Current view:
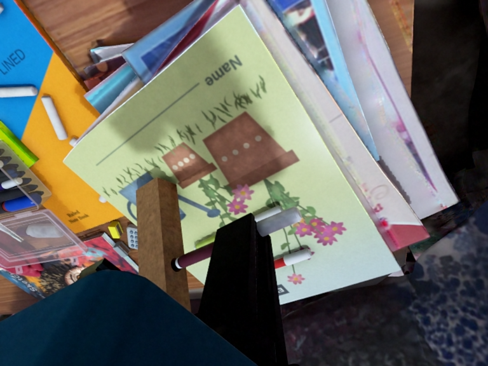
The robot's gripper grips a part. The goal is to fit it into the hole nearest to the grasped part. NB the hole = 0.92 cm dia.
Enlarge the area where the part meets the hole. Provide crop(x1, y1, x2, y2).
crop(140, 220, 240, 320)
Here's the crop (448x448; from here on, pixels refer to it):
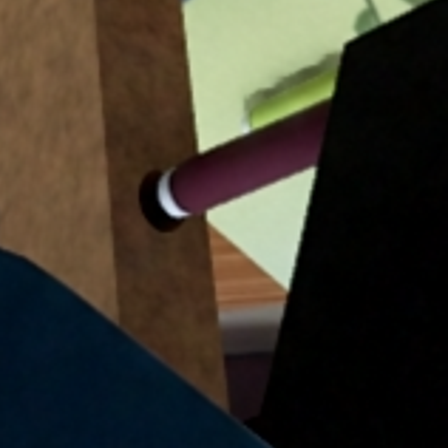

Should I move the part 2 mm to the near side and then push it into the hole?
Not yet. That move goes the wrong way. Tilt the part's back end 4° to the near side, pivoting on its leading end. Move the part 2 mm to the far side. Then guide it straight in.
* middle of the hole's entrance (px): (163, 200)
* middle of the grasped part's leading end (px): (167, 197)
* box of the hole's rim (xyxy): [138, 168, 186, 232]
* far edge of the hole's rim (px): (184, 191)
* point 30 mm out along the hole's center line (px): (319, 134)
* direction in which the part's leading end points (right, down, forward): [-0.84, 0.42, 0.35]
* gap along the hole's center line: 3 mm
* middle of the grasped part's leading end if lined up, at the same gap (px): (175, 195)
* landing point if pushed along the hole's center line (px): (154, 202)
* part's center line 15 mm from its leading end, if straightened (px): (243, 164)
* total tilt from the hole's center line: 4°
